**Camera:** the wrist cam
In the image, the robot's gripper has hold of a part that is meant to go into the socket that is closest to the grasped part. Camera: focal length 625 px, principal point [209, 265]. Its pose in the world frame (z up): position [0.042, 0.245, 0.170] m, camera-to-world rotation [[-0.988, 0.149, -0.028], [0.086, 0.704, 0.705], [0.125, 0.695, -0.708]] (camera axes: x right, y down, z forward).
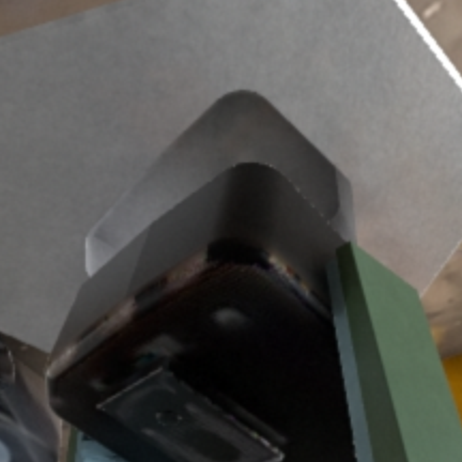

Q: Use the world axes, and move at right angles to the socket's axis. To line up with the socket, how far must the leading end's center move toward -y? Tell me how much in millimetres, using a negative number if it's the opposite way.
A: -5.4
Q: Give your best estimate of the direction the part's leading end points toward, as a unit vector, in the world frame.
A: [-0.28, 0.06, -0.96]
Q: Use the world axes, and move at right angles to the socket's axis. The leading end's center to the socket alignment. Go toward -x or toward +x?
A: -x
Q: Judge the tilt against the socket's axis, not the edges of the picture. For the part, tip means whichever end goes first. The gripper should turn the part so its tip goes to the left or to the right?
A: So the tip goes to the left.
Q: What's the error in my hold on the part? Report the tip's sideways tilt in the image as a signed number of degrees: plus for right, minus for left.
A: 16°
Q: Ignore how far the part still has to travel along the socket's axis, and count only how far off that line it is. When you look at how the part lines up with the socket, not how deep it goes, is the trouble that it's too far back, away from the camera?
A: No
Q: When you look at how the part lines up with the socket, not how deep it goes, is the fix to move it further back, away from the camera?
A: Yes
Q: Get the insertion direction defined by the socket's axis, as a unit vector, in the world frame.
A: [0.00, 0.00, -1.00]
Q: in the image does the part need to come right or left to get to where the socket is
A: right
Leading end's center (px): [238, 319]
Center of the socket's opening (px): [228, 240]
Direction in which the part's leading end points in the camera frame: [0.16, -0.67, 0.73]
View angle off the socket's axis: 43°
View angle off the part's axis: 48°
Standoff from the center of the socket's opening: 34.9 mm
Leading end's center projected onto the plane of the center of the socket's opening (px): [218, 227]
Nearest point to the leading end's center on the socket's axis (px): [248, 331]
